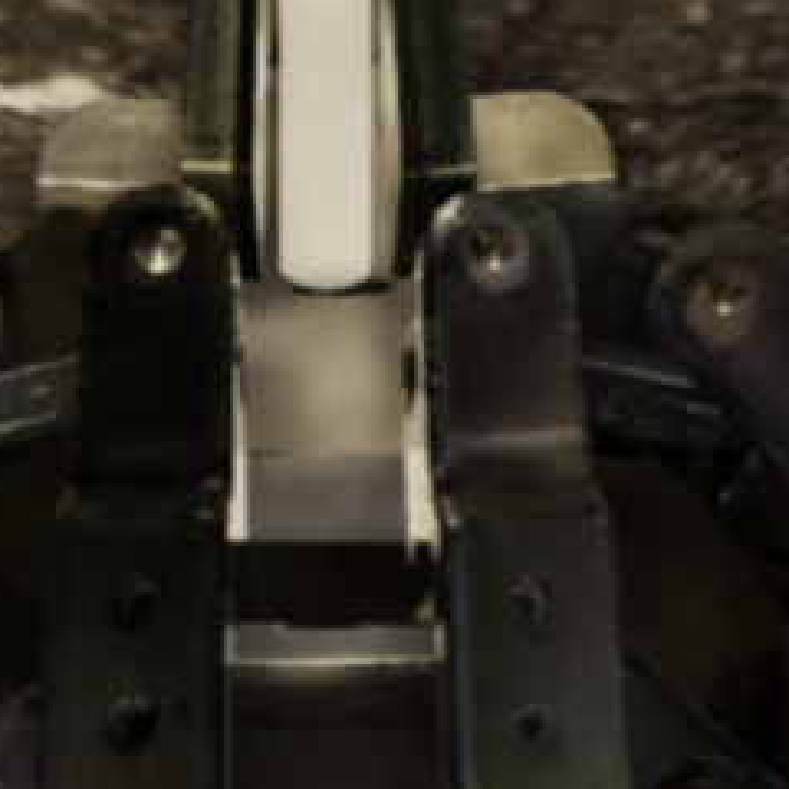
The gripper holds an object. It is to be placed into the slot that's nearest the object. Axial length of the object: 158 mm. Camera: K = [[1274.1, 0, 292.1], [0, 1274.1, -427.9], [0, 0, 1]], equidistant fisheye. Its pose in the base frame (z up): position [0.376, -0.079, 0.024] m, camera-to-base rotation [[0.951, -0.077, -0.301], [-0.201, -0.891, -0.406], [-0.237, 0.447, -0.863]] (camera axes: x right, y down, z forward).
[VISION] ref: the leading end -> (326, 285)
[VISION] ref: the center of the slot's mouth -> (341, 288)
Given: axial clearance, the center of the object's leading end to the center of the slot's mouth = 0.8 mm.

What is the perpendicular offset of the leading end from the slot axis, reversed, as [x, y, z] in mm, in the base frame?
[2.1, -0.2, -0.3]
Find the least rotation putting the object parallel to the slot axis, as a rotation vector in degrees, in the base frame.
[-8, 1, 5]
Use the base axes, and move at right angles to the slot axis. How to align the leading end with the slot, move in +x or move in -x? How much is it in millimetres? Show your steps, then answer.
Move right ≈ 2.1 mm, along [0.94, -0.10, -0.34]
Move away from the camera ≈ -0.4 mm, along [-0.34, 0.04, -0.94]
x: 2.1 × 0.94 + -0.4 × -0.34 = 2.1 mm
=> +x, 2.1 mm
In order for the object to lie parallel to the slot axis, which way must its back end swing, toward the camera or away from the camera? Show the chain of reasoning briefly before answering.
Leading end at (326, 285)
50 mm back along its center line: (316, 119)
If it were straight, that would be at (290, 66)
The difference has a component of 52.3 px toward the camera
At about 6.37 px/mm, that's 52.3 / 6.37 = 8.2 mm
Its back end leans asin(8.2 / 50) = 9° that way, so its leading end points away from the camera
=> Away
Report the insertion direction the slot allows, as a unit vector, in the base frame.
[-0.10, -0.99, 0.00]
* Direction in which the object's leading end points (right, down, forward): [0.04, 0.82, 0.57]
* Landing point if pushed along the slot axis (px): (326, 288)
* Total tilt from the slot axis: 10°
